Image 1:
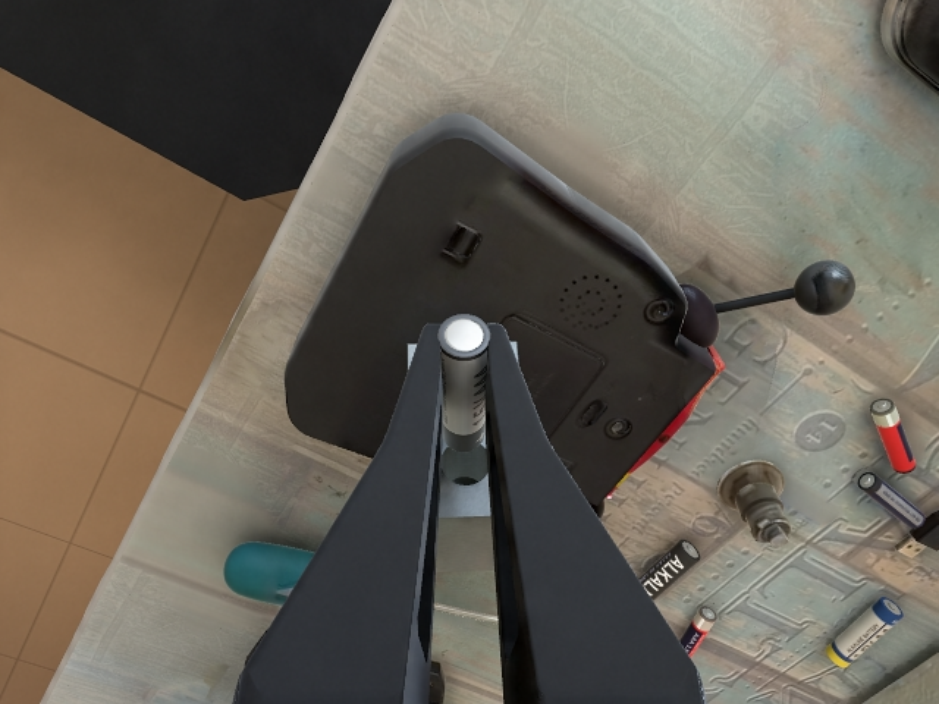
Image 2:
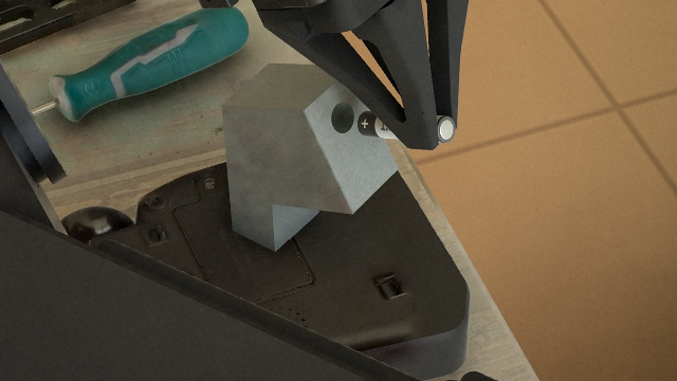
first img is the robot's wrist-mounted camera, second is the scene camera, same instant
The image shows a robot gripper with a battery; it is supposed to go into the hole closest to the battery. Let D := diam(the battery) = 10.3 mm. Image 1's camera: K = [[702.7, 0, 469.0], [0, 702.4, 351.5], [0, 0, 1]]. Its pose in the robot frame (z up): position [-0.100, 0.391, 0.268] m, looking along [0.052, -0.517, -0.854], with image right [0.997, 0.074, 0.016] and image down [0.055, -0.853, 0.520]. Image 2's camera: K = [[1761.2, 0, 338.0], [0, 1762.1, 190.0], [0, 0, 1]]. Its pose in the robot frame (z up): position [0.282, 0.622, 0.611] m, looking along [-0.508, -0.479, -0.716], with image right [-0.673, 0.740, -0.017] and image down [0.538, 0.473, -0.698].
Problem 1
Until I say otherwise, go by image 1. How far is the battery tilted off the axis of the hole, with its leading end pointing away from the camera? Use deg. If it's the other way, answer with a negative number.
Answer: -1

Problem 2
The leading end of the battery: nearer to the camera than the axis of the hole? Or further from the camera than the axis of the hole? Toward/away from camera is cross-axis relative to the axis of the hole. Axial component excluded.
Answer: Further

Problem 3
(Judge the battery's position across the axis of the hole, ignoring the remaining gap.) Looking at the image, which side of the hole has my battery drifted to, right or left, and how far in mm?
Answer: Left, 1 mm

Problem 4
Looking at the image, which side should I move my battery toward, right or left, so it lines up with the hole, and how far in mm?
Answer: Right, 1 mm
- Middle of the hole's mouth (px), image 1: [465, 461]
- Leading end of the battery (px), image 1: [463, 436]
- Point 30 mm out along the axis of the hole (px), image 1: [467, 407]
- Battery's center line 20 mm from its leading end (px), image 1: [463, 396]
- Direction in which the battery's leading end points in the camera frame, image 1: [-0.01, 0.54, 0.84]
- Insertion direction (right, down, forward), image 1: [-0.02, 0.53, 0.85]
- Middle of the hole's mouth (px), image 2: [342, 117]
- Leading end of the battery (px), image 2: [363, 123]
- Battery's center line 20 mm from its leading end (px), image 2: [400, 126]
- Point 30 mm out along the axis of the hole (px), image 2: [396, 121]
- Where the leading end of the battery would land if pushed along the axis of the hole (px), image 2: [346, 122]
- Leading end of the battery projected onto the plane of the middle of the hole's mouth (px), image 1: [463, 452]

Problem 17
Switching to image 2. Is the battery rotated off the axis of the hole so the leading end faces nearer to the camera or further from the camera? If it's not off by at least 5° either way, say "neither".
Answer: neither
